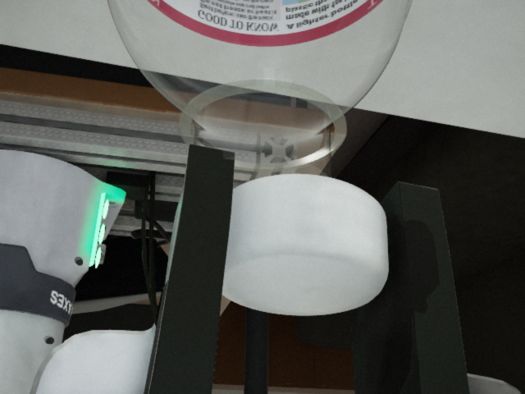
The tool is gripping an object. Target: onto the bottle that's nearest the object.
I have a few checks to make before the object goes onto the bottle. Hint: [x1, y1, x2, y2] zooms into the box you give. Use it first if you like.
[160, 60, 470, 370]
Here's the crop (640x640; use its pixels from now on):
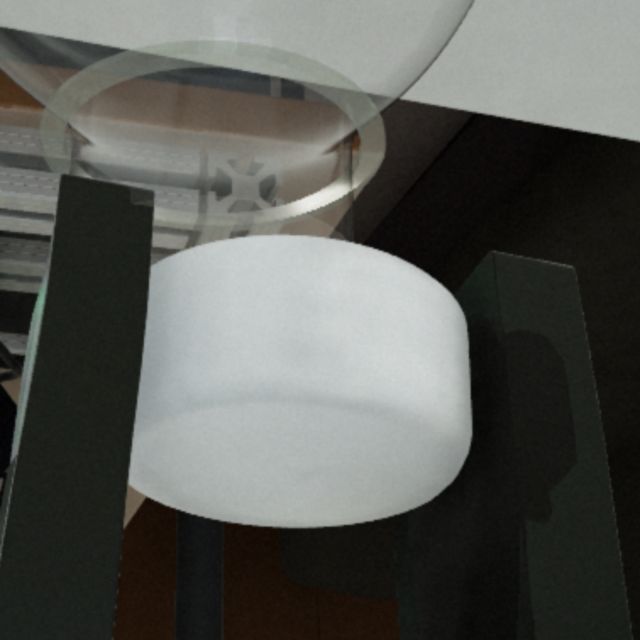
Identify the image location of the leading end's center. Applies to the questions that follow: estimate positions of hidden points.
(285, 334)
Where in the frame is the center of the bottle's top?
(209, 266)
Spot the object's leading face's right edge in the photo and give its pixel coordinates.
(463, 341)
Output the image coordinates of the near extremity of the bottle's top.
(204, 194)
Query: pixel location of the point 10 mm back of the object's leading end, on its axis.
(282, 449)
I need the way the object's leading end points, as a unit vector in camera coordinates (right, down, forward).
[0.06, -0.84, 0.54]
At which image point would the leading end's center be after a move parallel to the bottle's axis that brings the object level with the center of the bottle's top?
(285, 295)
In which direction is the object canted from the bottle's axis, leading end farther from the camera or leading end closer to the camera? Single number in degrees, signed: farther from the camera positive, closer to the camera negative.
8
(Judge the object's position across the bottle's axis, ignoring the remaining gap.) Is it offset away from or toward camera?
Away
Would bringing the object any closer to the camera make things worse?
No
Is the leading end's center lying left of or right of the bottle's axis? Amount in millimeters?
Right, 6.0 mm
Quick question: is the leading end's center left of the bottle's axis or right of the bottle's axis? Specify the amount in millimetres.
Right, 6.0 mm
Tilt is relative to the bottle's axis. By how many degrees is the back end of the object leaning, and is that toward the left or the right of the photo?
2°, toward the left.
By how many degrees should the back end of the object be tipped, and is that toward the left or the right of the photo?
2°, toward the right.
